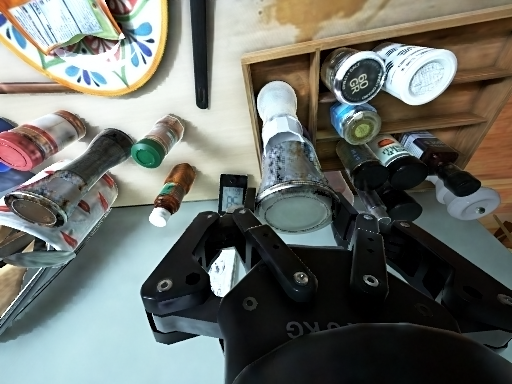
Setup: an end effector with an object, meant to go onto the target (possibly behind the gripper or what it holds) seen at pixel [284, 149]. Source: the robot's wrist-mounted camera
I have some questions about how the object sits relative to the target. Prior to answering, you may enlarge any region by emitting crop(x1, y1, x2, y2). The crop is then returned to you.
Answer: crop(200, 90, 350, 240)
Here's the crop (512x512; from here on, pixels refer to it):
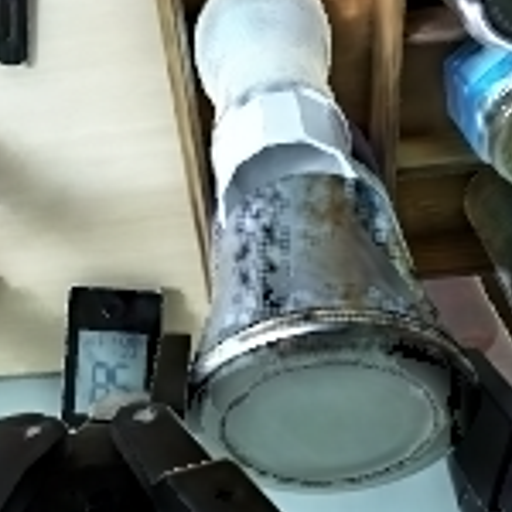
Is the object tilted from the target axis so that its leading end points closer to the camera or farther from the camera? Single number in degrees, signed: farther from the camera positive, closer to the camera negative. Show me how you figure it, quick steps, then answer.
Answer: Leading end at (305, 243)
50 mm back along its center line: (322, 386)
If it were straight, that would be at (327, 363)
The difference has a component of 23.9 px farther from the camera
At about 3.22 px/mm, that's 23.9 / 3.22 = 7.4 mm
Its rear end leans asin(7.4 / 50) = 9° that way, so its leading end points closer to the camera
=> -9
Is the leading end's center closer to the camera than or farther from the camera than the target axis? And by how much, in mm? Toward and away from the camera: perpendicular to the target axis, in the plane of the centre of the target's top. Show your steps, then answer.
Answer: Leading end at (305, 243), target at (287, 203)
Gap along the axis ≈ 17.5 mm
Pushed straight on, it lands at (299, 212)
Its miss has a component of 11.2 px farther from the camera
Scale that way ≈ 2.98 px/mm
Offset = 11.2 / 2.98 = 3.8 mm
=> farther, 3.8 mm
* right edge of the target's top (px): (359, 189)
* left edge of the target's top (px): (219, 217)
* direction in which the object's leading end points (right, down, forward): [0.04, -0.76, 0.65]
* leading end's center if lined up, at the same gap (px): (292, 234)
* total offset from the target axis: 4.8 mm
